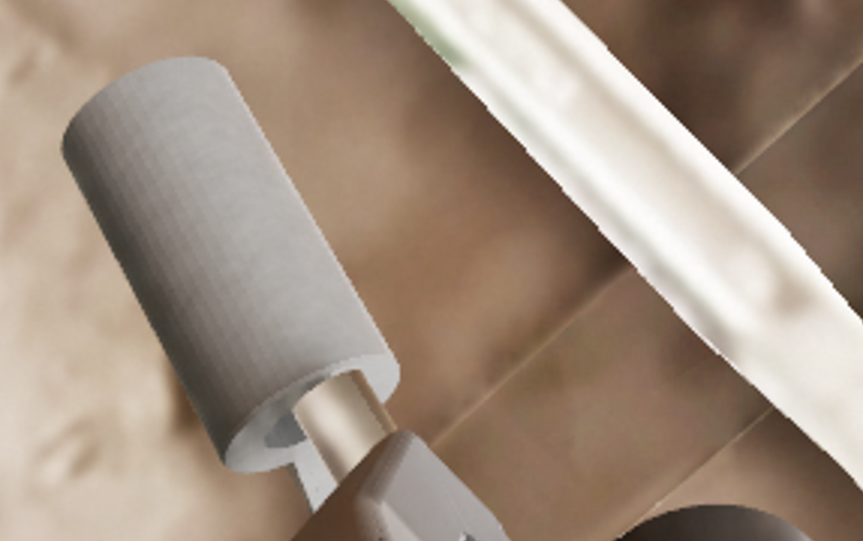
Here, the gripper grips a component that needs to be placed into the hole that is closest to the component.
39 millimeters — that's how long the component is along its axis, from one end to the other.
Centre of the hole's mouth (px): (313, 418)
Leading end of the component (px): (327, 392)
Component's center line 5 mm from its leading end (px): (353, 435)
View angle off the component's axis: 74°
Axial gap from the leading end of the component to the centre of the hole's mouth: 0.28 cm
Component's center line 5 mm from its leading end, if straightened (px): (351, 435)
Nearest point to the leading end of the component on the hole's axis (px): (325, 440)
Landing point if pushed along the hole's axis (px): (314, 368)
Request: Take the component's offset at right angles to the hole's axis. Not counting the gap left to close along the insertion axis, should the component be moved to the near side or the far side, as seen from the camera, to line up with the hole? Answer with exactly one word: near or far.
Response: far
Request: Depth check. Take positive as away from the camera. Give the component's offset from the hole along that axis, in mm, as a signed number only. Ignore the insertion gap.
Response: -12.6
